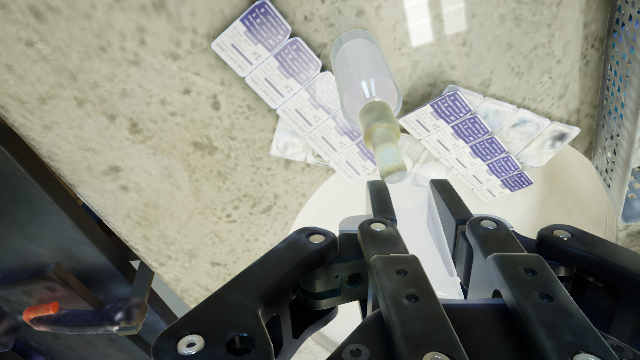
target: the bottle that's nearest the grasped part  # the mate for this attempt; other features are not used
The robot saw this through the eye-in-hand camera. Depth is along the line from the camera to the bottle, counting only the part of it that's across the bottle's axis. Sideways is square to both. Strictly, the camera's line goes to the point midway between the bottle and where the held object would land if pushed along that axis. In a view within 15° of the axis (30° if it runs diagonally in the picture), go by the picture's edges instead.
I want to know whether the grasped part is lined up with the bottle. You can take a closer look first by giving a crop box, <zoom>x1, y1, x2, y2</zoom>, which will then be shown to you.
<zoom>330, 110, 490, 270</zoom>
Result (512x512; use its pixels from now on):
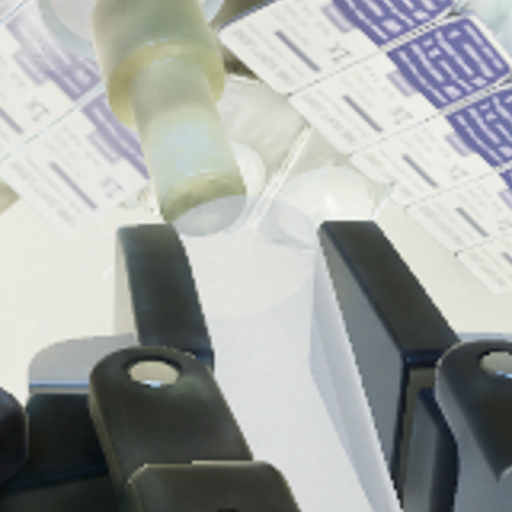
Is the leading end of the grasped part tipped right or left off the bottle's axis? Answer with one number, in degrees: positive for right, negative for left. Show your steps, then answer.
Leading end at (235, 258)
30 mm back along its center line: (280, 440)
If it were straight, that would be at (294, 438)
The difference has a component of 14.2 px left
At about 9.22 px/mm, that's 14.2 / 9.22 = 1.5 mm
Its rear end leans asin(1.5 / 30) = 3° that way, so its leading end points right
=> 3
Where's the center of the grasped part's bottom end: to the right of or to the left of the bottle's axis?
Right
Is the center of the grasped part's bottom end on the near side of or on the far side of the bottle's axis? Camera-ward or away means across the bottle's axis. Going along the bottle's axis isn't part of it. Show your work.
Leading end at (235, 258), bottle at (205, 207)
Gap along the axis ≈ 12.9 mm
Pushed straight on, it lands at (214, 194)
Its miss has a component of 9.7 px to the near side
Scale that way ≈ 5.55 px/mm
Offset = 9.7 / 5.55 = 1.7 mm
=> Near side
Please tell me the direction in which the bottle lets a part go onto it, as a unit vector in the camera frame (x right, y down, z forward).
[-0.06, -0.64, 0.76]
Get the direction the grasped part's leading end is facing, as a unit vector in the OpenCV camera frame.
[-0.01, -0.65, 0.76]
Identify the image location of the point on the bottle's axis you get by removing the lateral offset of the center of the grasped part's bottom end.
(225, 271)
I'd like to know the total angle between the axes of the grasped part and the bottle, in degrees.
3 degrees
